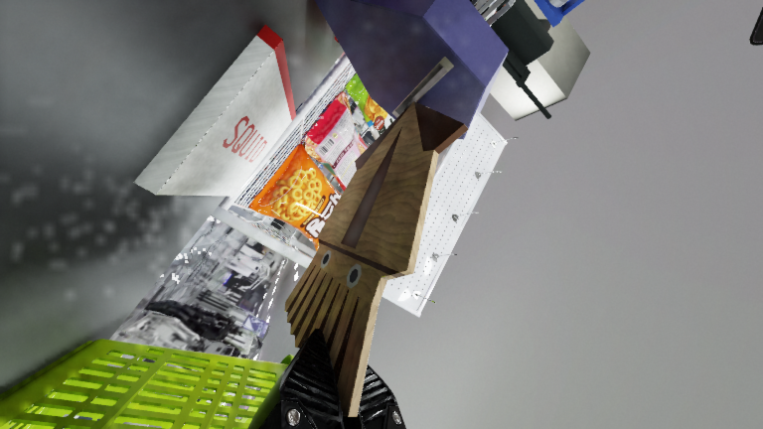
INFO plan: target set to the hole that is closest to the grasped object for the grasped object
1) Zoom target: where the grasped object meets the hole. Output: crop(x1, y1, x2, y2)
crop(180, 39, 570, 429)
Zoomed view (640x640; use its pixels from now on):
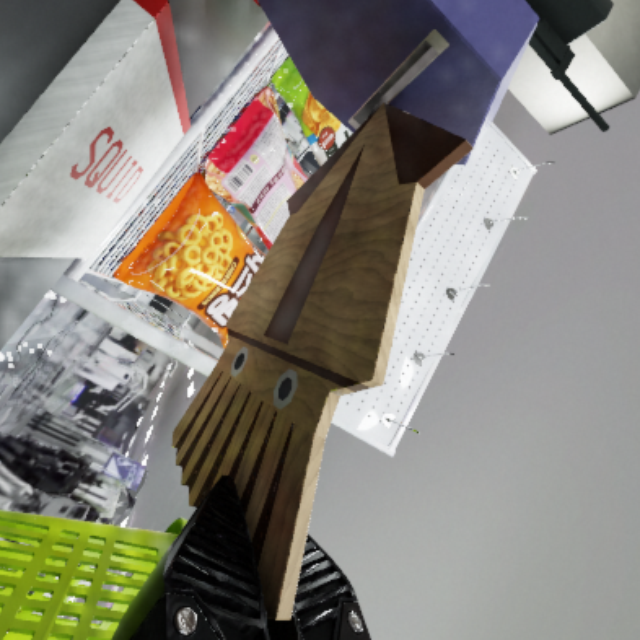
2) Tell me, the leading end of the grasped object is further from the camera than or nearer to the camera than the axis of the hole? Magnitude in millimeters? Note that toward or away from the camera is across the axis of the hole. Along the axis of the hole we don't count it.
Further, 6.6 mm
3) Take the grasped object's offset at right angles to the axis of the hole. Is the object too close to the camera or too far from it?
Too far
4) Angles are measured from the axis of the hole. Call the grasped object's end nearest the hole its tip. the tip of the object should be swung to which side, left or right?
right
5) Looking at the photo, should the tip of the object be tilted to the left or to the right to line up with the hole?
To the right.
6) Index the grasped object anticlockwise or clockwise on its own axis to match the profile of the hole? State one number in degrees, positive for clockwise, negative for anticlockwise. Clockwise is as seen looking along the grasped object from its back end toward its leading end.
-12
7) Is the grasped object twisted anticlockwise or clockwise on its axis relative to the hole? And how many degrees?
Clockwise, 12 deg
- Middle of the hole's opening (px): [387, 91]
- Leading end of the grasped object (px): [387, 105]
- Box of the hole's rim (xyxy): [352, 39, 438, 126]
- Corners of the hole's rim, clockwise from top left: [425, 39], [438, 53], [362, 126], [352, 117]
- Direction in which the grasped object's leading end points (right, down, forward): [0.39, -0.89, 0.21]
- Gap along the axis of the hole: 1.2 mm
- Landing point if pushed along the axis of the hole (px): [388, 103]
